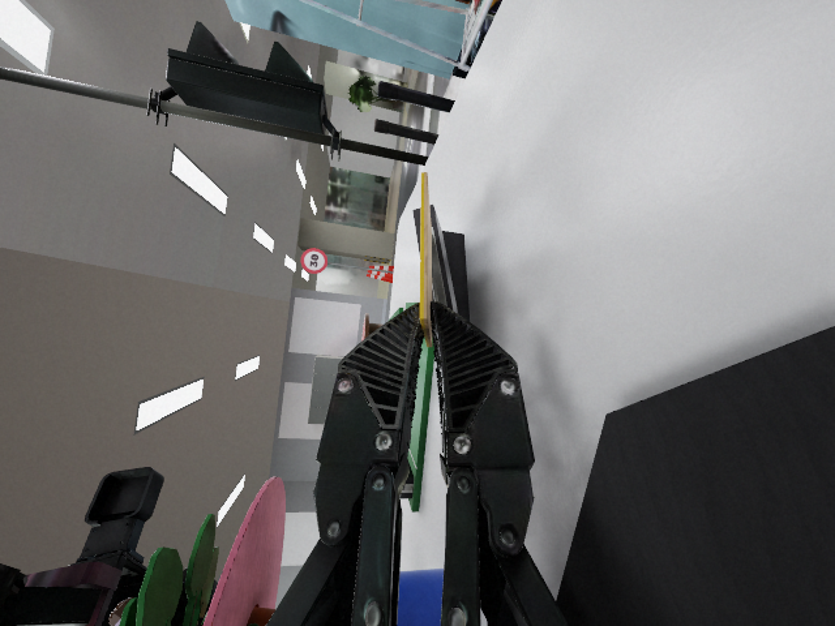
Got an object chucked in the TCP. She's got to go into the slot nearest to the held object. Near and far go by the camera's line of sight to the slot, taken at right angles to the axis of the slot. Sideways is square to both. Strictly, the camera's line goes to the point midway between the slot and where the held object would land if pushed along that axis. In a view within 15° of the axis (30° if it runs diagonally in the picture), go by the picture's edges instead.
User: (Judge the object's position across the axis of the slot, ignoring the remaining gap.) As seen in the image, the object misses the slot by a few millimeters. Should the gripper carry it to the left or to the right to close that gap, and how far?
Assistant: To the right, 4.2 mm
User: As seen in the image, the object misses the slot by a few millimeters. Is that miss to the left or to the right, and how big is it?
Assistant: To the left, 4.2 mm
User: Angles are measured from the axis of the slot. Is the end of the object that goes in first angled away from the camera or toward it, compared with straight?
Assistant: away
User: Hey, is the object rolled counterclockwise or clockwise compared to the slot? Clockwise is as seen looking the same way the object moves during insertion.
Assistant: Clockwise
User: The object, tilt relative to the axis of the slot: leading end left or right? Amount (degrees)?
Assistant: Left, 9.1°
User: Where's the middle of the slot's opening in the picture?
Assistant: (438, 287)
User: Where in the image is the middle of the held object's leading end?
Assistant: (429, 286)
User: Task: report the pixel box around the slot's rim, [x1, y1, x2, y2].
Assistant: [424, 233, 454, 349]
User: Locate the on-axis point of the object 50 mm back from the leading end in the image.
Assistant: (423, 238)
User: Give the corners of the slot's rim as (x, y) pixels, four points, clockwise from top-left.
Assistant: (424, 236), (433, 233), (454, 347), (443, 349)
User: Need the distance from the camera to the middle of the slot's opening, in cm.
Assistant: 18.2 cm
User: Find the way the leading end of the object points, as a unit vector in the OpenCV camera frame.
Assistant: [0.08, 0.33, 0.94]
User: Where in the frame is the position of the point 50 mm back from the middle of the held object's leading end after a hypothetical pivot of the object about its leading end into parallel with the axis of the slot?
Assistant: (403, 239)
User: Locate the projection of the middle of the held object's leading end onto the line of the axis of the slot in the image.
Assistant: (436, 284)
